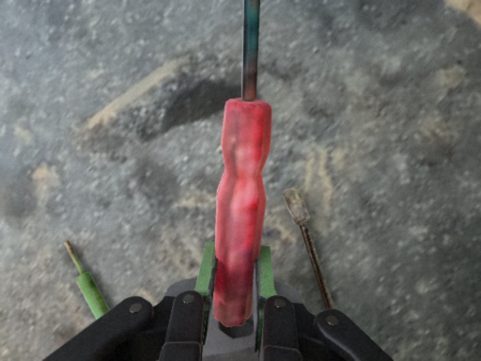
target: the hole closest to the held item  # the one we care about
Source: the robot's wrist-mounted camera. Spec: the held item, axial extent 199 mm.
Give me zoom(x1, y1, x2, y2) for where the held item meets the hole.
zoom(90, 121, 330, 361)
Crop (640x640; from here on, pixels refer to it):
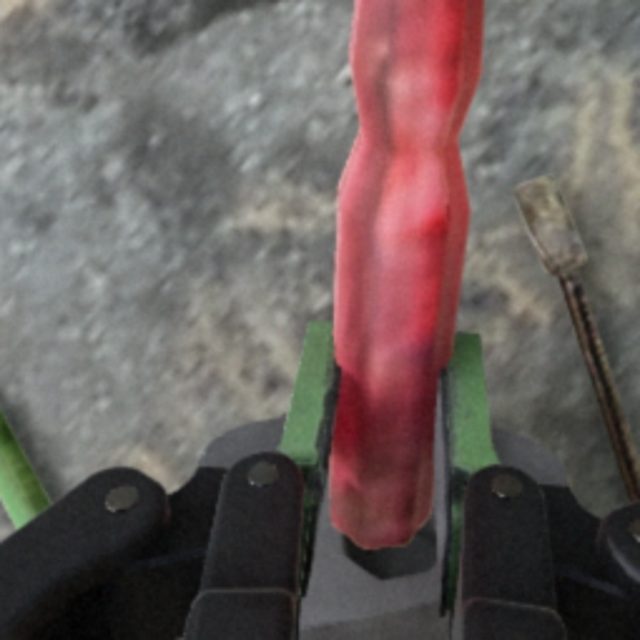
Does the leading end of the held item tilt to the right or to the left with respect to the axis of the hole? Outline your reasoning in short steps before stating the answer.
Leading end at (379, 507)
50 mm back along its center line: (390, 334)
If it were straight, that would be at (354, 344)
The difference has a component of 37.4 px to the right
At about 5.19 px/mm, that's 37.4 / 5.19 = 7.2 mm
Its tail end leans asin(7.2 / 50) = 8° that way, so its leading end points to the left
=> Left
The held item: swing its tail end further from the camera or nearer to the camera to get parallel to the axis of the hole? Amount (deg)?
Nearer, 2°
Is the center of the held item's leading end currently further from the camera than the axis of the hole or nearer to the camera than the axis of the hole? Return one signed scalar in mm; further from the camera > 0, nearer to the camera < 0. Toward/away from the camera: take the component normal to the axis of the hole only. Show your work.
Leading end at (379, 507), hole at (396, 520)
Gap along the axis ≈ 20.2 mm
Pushed straight in, it lands at (387, 560)
Its miss has a component of 37.2 px nearer to the camera
Scale that way ≈ 3.87 px/mm
Offset = 37.2 / 3.87 = 9.6 mm
=> -9.6
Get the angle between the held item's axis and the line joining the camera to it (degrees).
37°
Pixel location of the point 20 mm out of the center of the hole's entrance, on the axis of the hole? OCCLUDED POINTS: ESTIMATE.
(389, 469)
